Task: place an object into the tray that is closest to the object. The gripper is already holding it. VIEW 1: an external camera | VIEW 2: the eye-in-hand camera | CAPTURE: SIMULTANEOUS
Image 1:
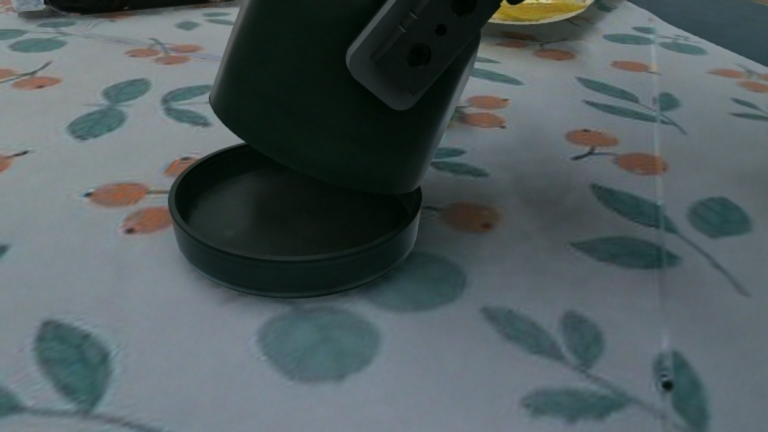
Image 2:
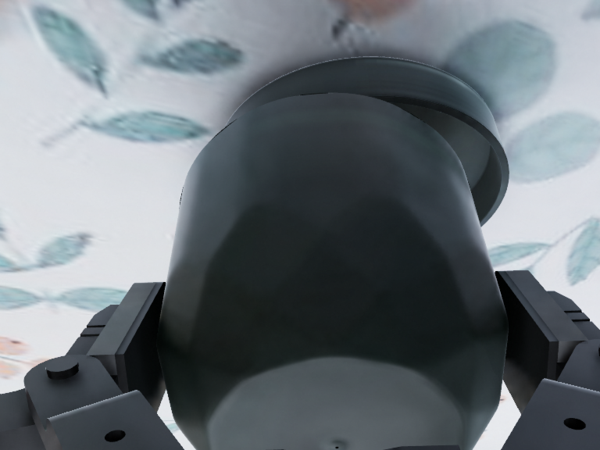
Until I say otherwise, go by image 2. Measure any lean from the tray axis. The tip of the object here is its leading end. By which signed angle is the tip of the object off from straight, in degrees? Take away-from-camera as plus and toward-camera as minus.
+21.1°
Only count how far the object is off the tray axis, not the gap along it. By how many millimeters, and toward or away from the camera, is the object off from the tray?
9.7 mm toward the camera.
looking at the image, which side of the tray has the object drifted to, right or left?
left
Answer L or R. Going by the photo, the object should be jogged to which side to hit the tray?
R
